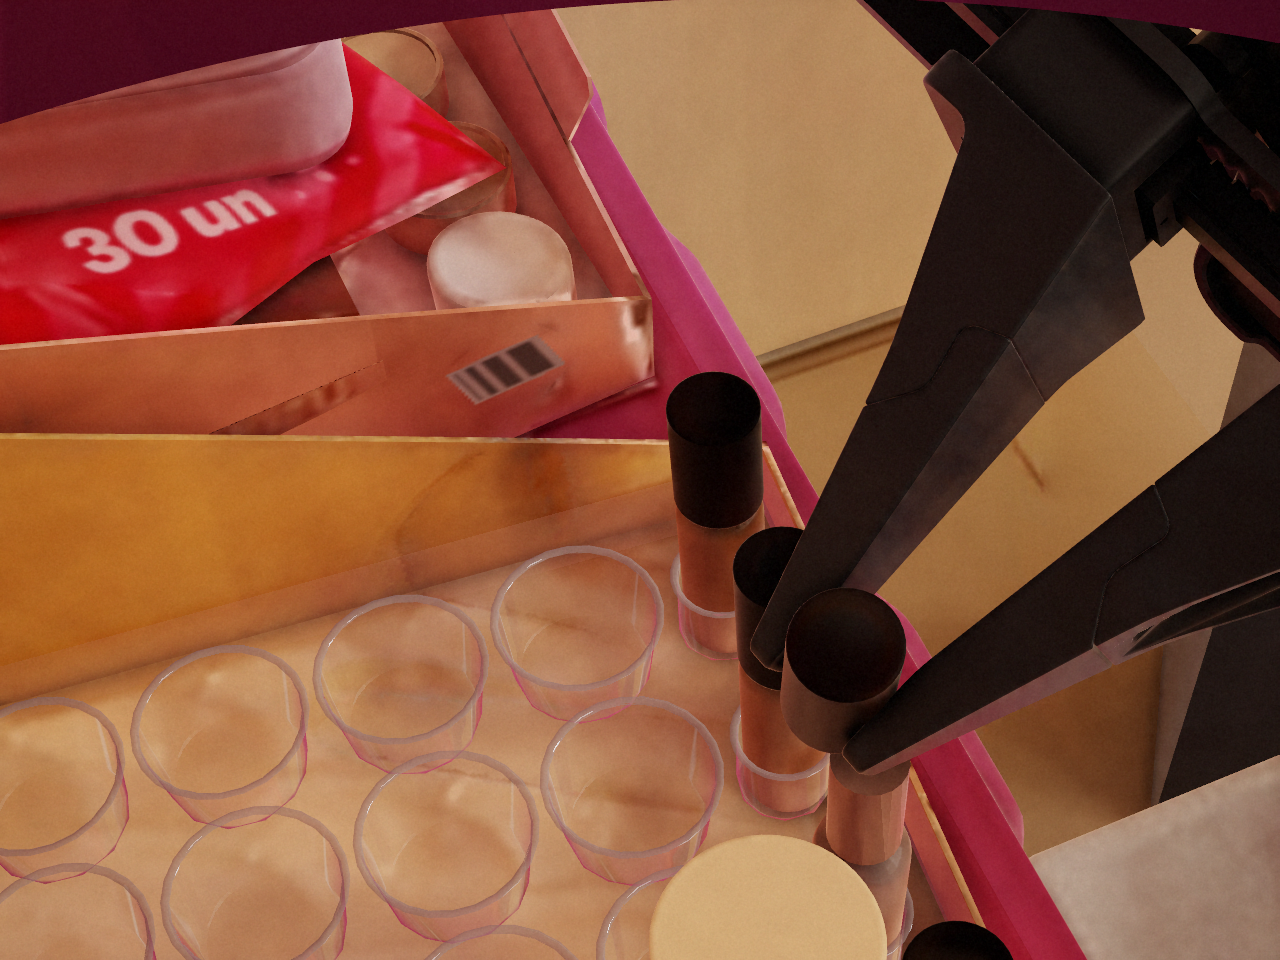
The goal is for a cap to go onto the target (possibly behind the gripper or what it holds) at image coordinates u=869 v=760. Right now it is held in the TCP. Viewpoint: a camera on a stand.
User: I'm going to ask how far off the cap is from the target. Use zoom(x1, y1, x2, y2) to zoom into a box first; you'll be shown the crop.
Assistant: zoom(580, 470, 950, 840)
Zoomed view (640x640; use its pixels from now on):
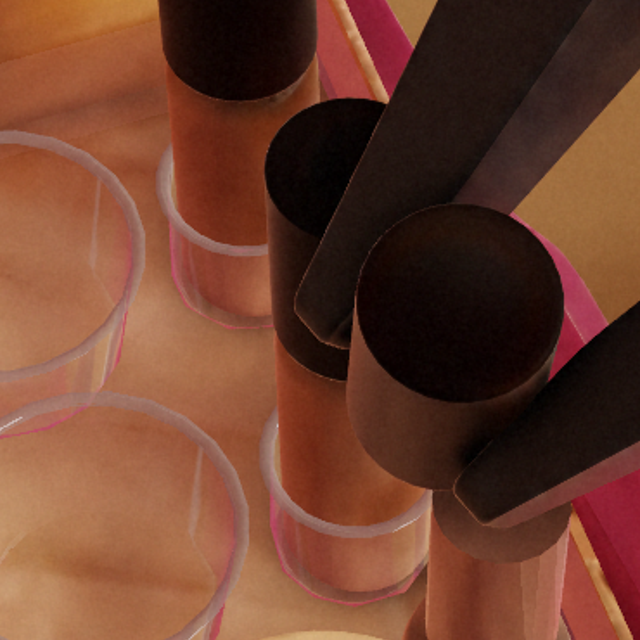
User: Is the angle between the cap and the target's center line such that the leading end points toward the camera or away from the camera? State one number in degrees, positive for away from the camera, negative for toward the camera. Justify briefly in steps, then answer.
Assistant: Leading end at (442, 399)
20 mm back along its center line: (454, 320)
If it were straight, that would be at (450, 253)
The difference has a component of 60.6 px toward the camera
At about 11.72 px/mm, that's 60.6 / 11.72 = 5.2 mm
Its back end leans asin(5.2 / 20) = 15° that way, so its leading end points away from the camera
Final answer: 15
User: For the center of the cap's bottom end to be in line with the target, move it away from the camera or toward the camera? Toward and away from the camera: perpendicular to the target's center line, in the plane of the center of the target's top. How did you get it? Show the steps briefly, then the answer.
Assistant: Leading end at (442, 399), target at (501, 501)
Gap along the axis ≈ 13.2 mm
Pushed straight on, it lands at (437, 487)
Its miss has a component of 9.5 px away from the camera
Scale that way ≈ 11.04 px/mm
Offset = 9.5 / 11.04 = 0.9 mm
Final answer: Toward
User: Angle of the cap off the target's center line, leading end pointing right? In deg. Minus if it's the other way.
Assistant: -2
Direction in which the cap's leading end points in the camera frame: [0.04, 0.38, 0.92]
